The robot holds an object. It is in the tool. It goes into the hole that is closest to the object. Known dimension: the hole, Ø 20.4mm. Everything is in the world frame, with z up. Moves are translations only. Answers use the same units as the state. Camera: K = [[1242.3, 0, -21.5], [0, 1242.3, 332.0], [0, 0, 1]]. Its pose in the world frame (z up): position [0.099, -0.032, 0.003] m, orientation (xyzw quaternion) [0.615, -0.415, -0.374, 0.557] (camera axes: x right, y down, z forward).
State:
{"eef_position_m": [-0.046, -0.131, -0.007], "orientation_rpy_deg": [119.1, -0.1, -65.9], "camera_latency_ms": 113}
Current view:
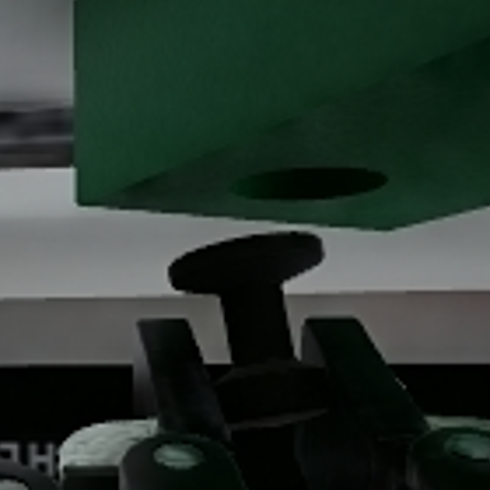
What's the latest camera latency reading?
113 ms
